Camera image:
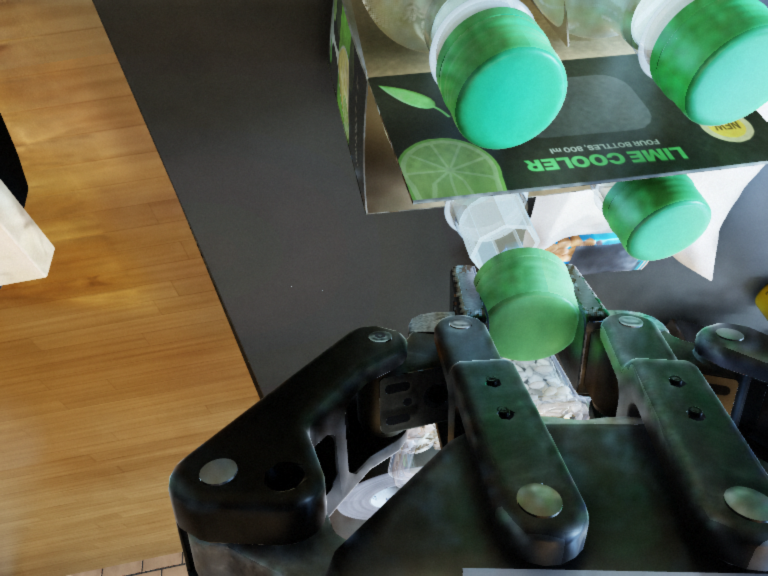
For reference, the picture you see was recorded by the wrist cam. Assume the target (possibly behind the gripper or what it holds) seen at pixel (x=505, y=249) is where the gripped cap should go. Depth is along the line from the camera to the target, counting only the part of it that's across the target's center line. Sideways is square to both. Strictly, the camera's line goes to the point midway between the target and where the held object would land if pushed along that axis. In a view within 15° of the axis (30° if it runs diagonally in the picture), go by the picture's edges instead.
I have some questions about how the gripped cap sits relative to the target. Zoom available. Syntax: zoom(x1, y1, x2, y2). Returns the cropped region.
zoom(410, 170, 590, 350)
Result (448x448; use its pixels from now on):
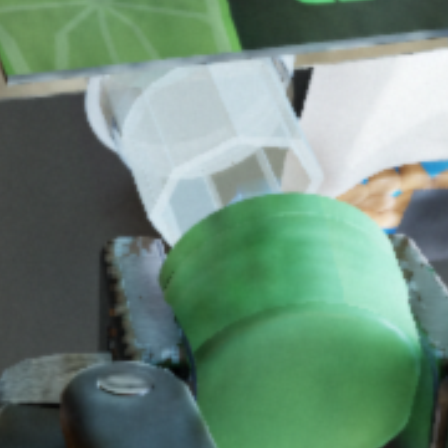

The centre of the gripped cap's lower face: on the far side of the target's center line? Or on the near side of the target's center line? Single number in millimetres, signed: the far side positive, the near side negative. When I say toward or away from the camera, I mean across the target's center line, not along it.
-0.5

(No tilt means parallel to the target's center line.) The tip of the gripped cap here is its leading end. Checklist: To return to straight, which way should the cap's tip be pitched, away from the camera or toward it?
The tip should be pitched 13.1° toward the camera.

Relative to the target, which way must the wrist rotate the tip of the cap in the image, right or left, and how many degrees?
Left, 6.6 degrees

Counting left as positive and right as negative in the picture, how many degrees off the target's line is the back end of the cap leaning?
6.6°

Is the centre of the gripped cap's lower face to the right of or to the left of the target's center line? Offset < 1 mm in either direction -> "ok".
ok

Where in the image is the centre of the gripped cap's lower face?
(274, 285)

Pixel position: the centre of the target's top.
(236, 197)

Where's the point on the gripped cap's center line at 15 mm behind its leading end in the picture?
(296, 382)

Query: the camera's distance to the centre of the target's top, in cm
16.8 cm

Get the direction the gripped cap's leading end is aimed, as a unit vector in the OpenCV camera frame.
[0.03, -0.66, 0.75]

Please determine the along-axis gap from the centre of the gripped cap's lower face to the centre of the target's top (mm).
13.9 mm

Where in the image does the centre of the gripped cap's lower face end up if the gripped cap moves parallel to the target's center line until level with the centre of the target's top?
(237, 194)

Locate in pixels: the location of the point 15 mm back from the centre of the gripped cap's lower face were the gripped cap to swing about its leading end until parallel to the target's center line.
(320, 395)
